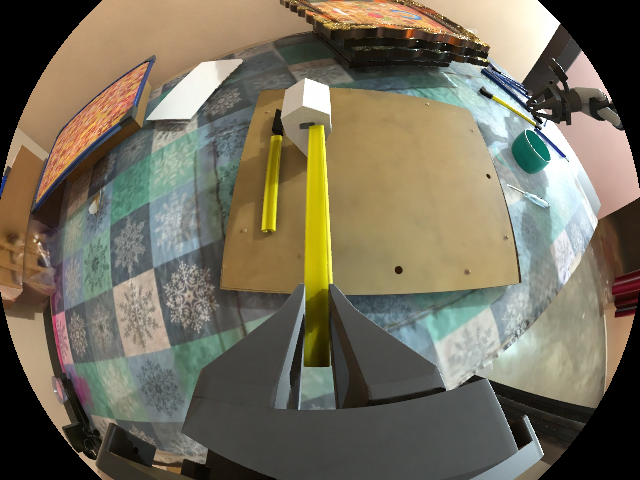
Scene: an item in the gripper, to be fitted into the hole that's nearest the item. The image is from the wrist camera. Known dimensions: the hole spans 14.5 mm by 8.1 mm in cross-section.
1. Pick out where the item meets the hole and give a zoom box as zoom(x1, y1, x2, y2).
zoom(260, 80, 360, 180)
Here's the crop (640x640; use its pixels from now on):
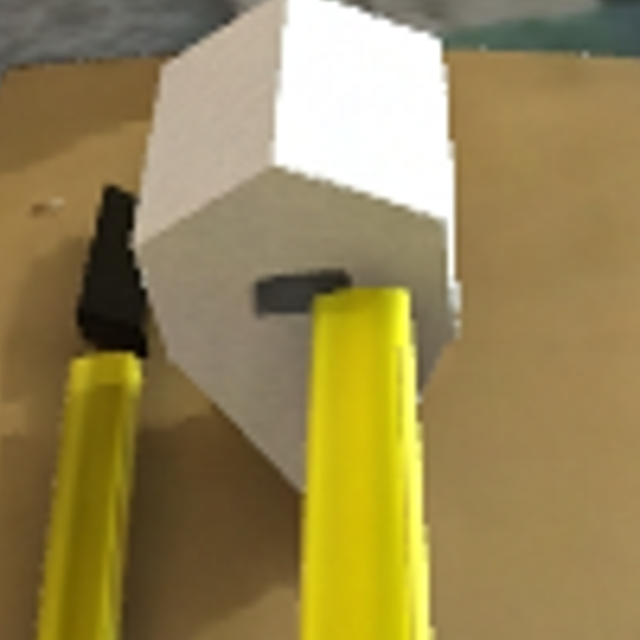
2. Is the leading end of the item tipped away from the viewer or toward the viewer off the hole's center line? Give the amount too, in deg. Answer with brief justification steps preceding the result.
Leading end at (361, 307)
50 mm back along its center line: (361, 556)
If it were straight, that would be at (356, 601)
The difference has a component of 40.0 px toward the viewer
At about 4.8 px/mm, that's 40.0 / 4.8 = 8.3 mm
Its rear end leans asin(8.3 / 50) = 10° that way, so its leading end points away from the viewer
Answer: Away, 10°
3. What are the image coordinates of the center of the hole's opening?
(299, 293)
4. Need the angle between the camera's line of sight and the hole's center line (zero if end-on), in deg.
44°
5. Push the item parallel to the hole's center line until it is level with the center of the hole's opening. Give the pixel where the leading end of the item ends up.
(361, 295)
